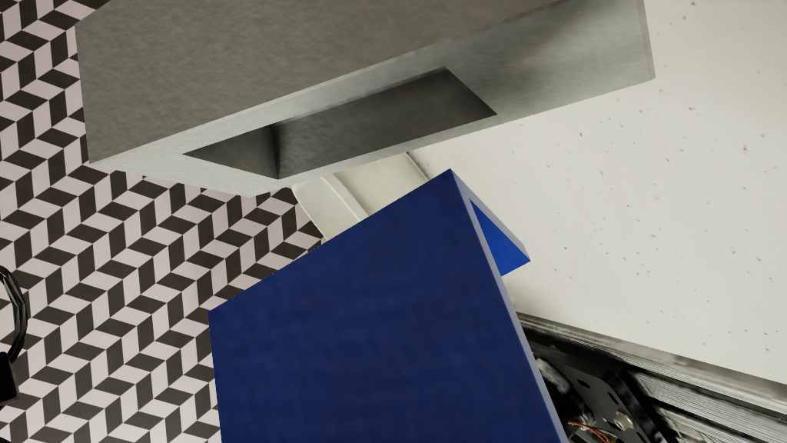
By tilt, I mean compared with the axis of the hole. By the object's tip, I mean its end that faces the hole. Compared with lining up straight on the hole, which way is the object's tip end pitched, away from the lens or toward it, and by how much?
Away from the lens, 26°

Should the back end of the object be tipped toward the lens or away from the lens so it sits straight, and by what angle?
Away from the lens, 26°

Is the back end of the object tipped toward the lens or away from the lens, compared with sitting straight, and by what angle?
Toward the lens, 26°

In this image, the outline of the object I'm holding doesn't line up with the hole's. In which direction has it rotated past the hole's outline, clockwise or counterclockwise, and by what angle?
Counterclockwise, 2°.

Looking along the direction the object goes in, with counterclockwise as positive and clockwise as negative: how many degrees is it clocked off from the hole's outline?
2°

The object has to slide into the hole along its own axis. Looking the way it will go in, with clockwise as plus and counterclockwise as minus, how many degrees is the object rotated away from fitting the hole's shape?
-2°

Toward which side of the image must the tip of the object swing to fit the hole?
Right

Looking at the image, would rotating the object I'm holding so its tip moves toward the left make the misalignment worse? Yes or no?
Yes

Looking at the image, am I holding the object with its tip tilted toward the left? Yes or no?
Yes
